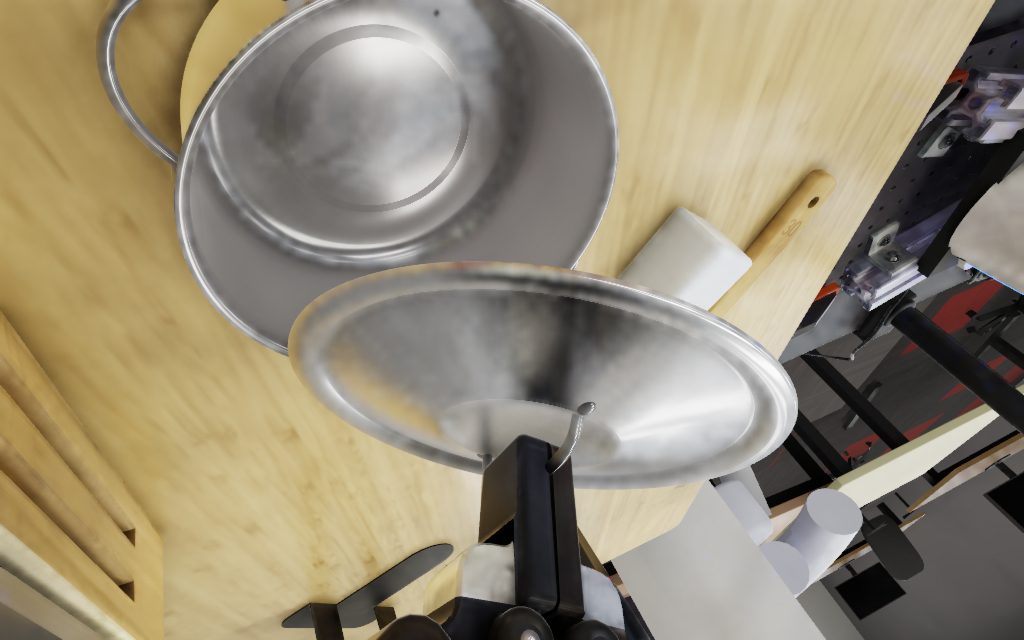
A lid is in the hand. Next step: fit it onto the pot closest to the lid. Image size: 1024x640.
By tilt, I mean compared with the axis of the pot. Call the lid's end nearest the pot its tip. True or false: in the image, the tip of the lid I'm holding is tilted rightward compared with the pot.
True

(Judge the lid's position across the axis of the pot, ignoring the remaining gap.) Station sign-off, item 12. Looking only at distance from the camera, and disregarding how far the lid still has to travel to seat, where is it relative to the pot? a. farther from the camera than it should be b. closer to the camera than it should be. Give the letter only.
a
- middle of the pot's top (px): (430, 223)
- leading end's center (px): (531, 405)
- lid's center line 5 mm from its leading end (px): (529, 423)
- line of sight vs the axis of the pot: 40°

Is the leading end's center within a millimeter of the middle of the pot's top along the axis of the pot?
no
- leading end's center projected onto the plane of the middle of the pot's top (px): (462, 279)
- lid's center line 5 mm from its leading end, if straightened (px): (540, 420)
